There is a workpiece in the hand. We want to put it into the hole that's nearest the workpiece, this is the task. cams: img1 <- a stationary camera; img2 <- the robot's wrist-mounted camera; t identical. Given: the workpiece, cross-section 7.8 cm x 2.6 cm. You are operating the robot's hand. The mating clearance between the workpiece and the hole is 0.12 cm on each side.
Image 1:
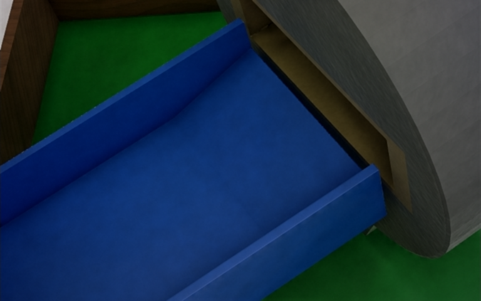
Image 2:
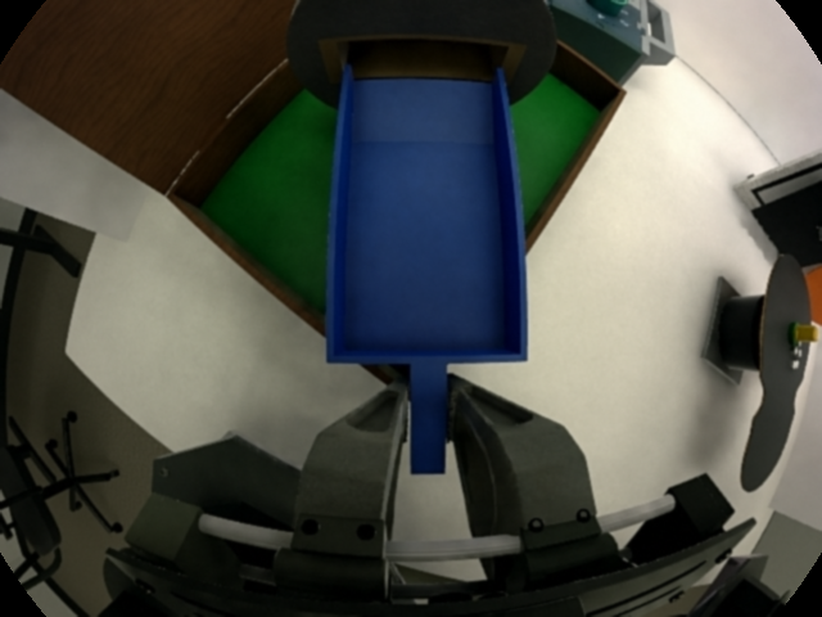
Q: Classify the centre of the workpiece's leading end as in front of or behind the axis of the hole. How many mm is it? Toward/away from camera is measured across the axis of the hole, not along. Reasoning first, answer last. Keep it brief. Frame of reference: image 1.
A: Image 1: leading end at [310, 112], hole at [311, 82]
Image 2: leading end at [423, 78], hole at [422, 59]
Let g be the gap along the axis, d the offset away from image 1's camera, and s the offset downward in image 1
s ≈ 7.7 mm
In image 1 it looks 5.5 mm out along the axis: 0.97 g + 0.25 d = 5.5
In image 2 it looks -0.1 mm across the axis (right is positive): -0.63 d + 0.77 s = -0.1
Solving: g = 3.2 mm, d = 9.6 mm
So: behind, 9.6 mm

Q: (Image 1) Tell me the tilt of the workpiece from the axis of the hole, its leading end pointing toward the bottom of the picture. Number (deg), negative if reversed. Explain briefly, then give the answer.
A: Leading end at [310, 112]
50 mm back along its center line: [179, 197]
If it were straight, that would be at [181, 199]
The difference has a component of 2.6 px toward the top of the picture
At about 3.2 px/mm, that's 2.6 / 3.2 = 0.8 mm
Its tail end leans asin(0.8 / 50) = 1° that way, so its leading end points toward the bottom of the picture
So: 1
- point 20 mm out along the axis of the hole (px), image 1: [258, 117]
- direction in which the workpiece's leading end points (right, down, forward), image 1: [0.83, -0.54, 0.16]
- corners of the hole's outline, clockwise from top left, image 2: [336, 42], [509, 46], [495, 81], [344, 79]
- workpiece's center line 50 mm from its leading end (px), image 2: [425, 157]
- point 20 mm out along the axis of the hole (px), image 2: [423, 87]
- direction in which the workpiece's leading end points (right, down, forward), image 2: [0.00, -1.00, 0.05]
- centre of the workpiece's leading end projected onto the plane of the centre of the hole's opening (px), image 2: [423, 74]
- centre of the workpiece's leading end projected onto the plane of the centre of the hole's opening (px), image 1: [318, 107]
